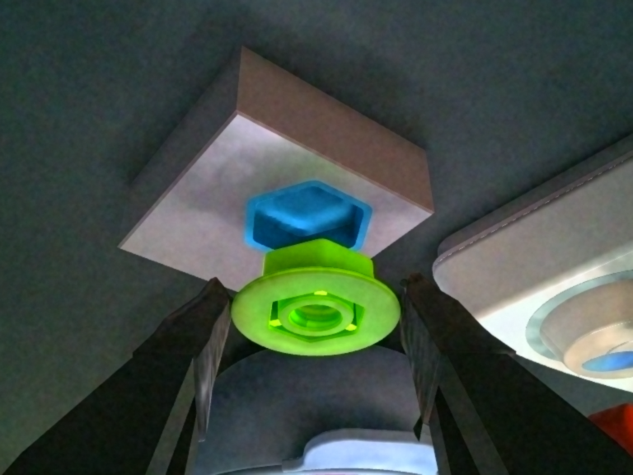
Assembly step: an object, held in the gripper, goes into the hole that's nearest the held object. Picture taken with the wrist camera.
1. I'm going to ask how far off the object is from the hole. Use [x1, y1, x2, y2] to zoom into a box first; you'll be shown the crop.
[200, 160, 400, 360]
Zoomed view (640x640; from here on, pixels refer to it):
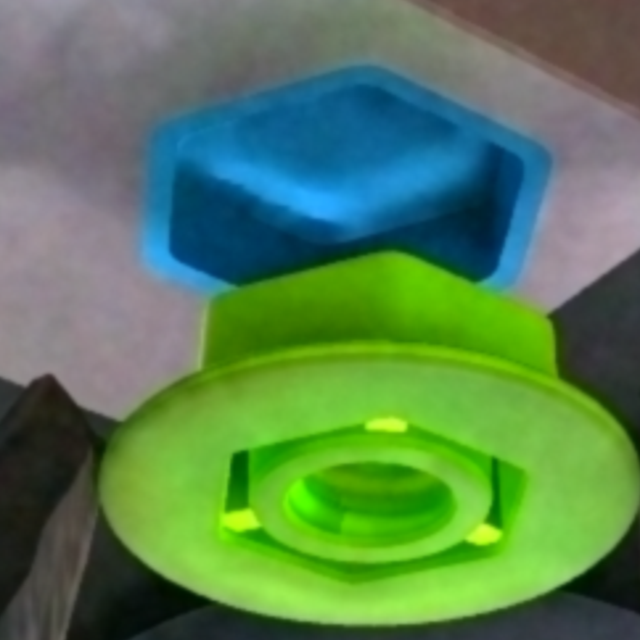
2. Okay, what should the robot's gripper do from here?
Move the object 1.9 mm left and 2.7 mm towards the camera. Then slide it straight in.
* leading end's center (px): (370, 359)
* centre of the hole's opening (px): (342, 210)
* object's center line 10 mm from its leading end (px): (370, 481)
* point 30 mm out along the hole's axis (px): (343, 574)
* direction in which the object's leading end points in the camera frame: [0.00, -0.81, 0.59]
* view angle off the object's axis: 57°
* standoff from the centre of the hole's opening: 11.4 mm
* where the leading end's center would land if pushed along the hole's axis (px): (369, 232)
